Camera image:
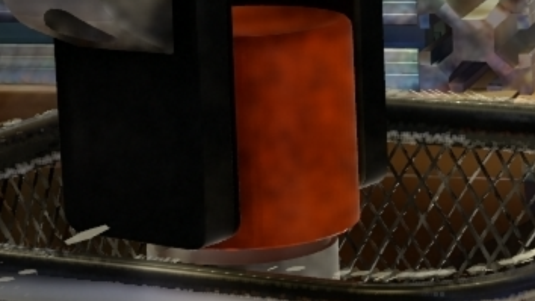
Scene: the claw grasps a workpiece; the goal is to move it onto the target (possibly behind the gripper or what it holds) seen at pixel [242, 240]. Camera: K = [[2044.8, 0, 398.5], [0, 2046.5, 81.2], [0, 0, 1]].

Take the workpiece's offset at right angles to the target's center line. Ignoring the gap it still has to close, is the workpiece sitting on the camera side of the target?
Yes
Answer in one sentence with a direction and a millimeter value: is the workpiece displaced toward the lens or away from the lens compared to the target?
It is displaced 3.0 mm toward the lens.
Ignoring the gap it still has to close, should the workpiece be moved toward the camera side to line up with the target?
No
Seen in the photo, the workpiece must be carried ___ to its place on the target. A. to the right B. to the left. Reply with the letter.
B
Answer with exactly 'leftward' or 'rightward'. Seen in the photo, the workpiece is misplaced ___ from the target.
rightward
